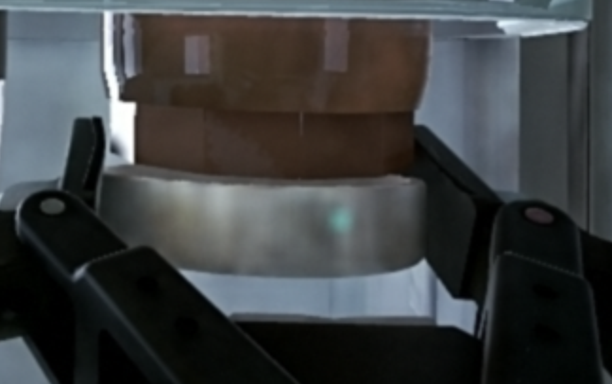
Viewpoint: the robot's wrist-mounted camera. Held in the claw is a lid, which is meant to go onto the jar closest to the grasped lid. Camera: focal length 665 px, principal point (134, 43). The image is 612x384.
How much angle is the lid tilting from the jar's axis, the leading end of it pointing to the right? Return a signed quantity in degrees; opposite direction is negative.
-1
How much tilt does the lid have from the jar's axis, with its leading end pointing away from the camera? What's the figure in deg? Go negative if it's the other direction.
5
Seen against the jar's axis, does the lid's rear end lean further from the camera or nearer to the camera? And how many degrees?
5 deg nearer
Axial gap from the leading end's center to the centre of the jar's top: 4.2 mm
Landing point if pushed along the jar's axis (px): (251, 154)
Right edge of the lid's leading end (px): (420, 178)
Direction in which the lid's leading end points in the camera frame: [0.03, -0.99, 0.12]
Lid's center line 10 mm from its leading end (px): (250, 216)
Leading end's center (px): (251, 172)
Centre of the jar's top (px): (255, 154)
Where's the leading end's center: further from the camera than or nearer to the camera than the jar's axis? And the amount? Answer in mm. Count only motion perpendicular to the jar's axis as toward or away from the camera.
Hard to tell from this view: somewhere between 3.0 mm nearer and 11.0 mm further. A closer look or another angle would help.
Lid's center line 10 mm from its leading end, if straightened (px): (250, 215)
